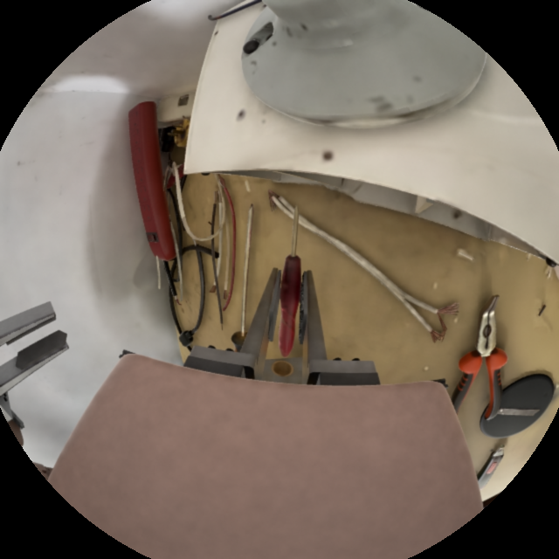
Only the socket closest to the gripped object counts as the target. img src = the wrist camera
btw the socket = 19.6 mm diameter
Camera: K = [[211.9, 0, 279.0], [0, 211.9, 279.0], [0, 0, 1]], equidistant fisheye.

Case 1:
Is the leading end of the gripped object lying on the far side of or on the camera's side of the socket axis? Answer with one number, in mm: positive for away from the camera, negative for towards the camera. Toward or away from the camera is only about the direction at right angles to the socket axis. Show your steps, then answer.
Leading end at (285, 356), socket at (282, 368)
Gap along the axis ≈ 18.3 mm
Pushed straight in, it lands at (282, 368)
Its miss has a component of 0.0 px away from the camera
Scale that way ≈ 0.68 px/mm
Offset = 0.0 / 0.68 = 0.0 mm
=> 0.0
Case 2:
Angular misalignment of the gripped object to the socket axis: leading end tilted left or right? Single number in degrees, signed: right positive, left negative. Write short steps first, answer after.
Leading end at (285, 356)
50 mm back along its center line: (288, 320)
If it were straight, that would be at (292, 314)
The difference has a component of 3.7 px left
At about 1.18 px/mm, that's 3.7 / 1.18 = 3.1 mm
Its tail end leans asin(3.1 / 50) = 4° that way, so its leading end points right
=> +4
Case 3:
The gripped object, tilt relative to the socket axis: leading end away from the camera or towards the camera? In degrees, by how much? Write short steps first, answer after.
Leading end at (285, 356)
50 mm back along its center line: (288, 320)
If it were straight, that would be at (292, 314)
The difference has a component of 5.3 px towards the camera
At about 0.64 px/mm, that's 5.3 / 0.64 = 8.3 mm
Its tail end leans asin(8.3 / 50) = 10° that way, so its leading end points away from the camera
=> away, 10 deg
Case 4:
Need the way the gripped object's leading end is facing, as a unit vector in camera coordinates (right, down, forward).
[-0.03, 0.85, 0.53]
